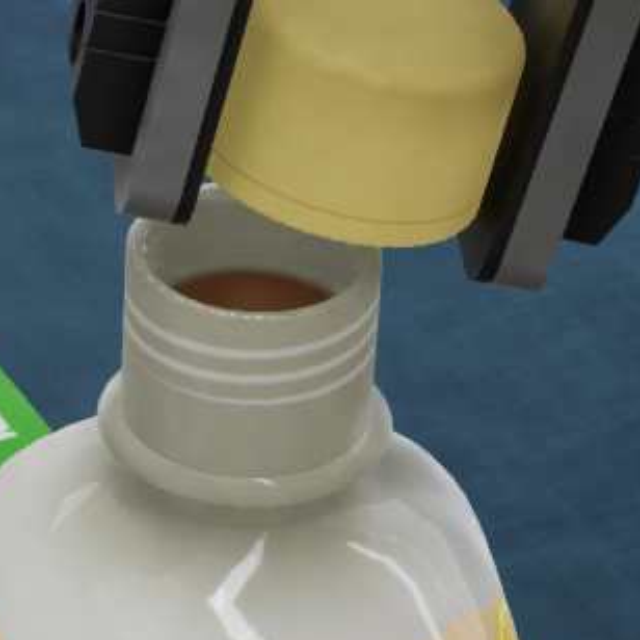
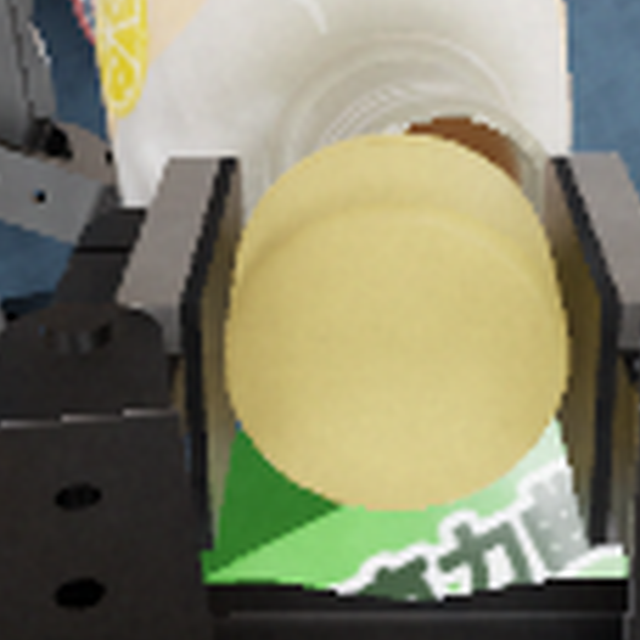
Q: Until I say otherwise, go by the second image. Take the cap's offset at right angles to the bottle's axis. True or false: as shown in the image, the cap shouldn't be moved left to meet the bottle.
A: True

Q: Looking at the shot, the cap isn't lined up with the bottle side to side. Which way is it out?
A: Left

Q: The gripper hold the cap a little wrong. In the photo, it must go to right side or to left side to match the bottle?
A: Right side

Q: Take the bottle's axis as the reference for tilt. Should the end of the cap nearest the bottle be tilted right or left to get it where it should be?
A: left

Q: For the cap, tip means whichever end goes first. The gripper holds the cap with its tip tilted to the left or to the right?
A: The tip is tilted to the right.

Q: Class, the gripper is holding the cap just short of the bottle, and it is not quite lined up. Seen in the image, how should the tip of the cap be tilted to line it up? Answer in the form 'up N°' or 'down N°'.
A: down 2.0°

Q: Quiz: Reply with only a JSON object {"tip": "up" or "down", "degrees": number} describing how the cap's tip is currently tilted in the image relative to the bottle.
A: {"tip": "up", "degrees": 2.0}

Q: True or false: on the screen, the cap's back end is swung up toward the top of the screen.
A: False

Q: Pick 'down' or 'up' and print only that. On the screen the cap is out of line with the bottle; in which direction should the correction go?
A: up

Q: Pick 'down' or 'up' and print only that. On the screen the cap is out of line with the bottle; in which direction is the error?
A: down
